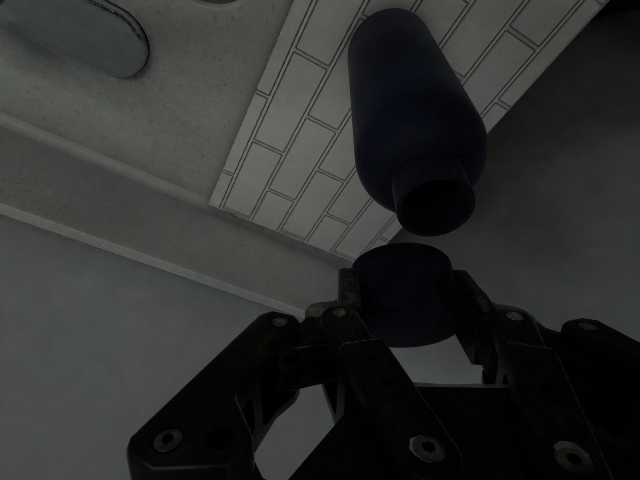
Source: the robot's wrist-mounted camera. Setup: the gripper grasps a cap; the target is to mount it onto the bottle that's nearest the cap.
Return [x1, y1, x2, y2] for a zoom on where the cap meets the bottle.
[200, 100, 510, 410]
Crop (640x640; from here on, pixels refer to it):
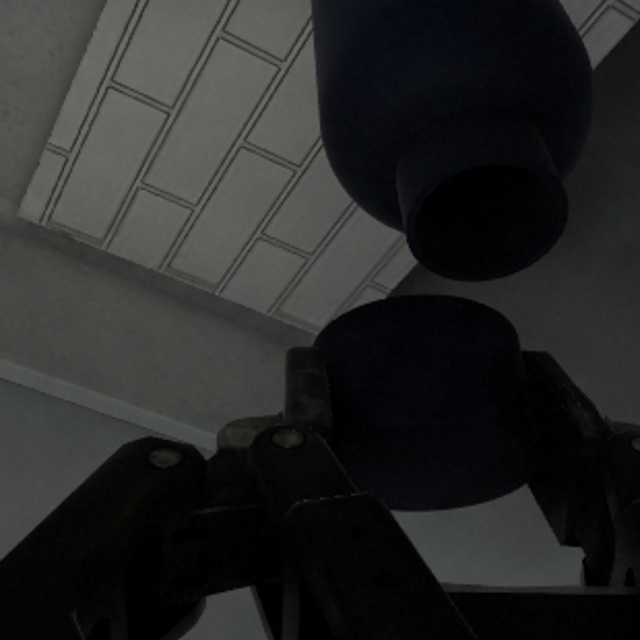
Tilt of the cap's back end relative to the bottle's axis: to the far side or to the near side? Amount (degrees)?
far side, 11°
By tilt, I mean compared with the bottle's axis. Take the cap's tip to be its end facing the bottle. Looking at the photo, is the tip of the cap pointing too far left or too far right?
It's pointing too far right.
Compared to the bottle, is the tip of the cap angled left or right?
Right.
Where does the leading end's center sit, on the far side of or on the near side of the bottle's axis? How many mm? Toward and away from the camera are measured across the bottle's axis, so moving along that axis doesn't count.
far side, 2 mm
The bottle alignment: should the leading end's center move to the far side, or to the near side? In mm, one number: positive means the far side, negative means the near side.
-2
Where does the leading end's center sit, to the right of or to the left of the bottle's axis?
left
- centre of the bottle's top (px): [485, 223]
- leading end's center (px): [412, 350]
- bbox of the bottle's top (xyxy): [406, 156, 568, 281]
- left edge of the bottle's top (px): [406, 242]
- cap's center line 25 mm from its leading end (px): [424, 462]
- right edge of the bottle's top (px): [569, 203]
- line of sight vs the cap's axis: 59°
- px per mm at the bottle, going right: 4.6
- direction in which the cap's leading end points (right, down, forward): [0.03, -0.81, 0.58]
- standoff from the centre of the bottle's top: 32 mm
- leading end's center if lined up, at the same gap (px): [515, 322]
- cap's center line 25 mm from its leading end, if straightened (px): [429, 449]
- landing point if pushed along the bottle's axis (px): [396, 251]
